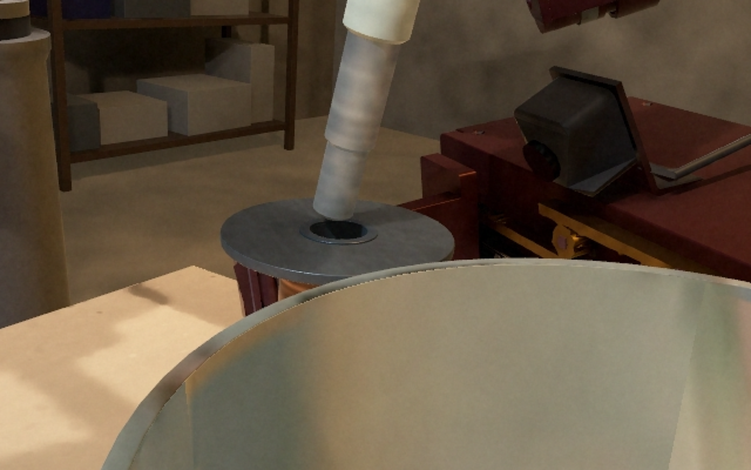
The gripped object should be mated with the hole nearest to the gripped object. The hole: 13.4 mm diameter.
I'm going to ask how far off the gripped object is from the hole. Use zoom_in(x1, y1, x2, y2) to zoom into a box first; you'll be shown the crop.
zoom_in(240, 100, 410, 270)
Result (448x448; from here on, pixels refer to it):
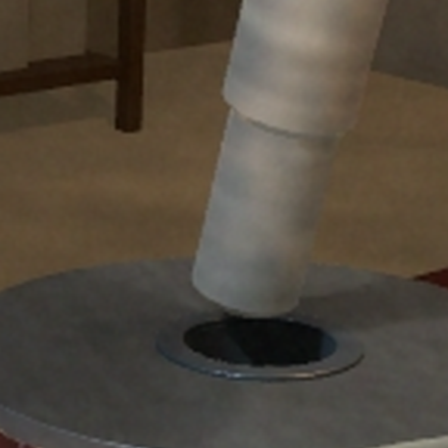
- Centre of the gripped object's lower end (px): [243, 297]
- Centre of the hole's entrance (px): [260, 340]
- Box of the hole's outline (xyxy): [184, 316, 336, 366]
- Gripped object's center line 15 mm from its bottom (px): [279, 148]
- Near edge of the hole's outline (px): [259, 366]
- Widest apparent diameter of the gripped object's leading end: 109 px
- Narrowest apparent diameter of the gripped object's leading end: 46 px
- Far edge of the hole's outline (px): [261, 316]
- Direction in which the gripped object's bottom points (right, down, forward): [-0.24, 0.87, 0.44]
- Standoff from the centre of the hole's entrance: 3 mm
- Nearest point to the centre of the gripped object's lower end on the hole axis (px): [262, 310]
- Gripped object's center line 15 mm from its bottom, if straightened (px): [251, 137]
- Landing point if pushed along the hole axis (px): [241, 327]
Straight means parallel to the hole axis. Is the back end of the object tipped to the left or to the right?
right
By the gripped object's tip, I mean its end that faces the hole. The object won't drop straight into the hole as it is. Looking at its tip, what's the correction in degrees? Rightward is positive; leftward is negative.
+10°
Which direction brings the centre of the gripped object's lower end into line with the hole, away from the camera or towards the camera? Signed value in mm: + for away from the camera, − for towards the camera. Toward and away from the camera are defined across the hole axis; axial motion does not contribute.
-3
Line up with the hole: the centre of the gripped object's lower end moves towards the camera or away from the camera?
Towards
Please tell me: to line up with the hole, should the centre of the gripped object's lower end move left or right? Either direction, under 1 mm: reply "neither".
Right
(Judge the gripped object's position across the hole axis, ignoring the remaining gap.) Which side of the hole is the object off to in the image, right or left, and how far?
Left, 2 mm
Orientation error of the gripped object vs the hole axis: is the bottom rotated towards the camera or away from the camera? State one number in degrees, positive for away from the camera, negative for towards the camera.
8
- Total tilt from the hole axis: 12°
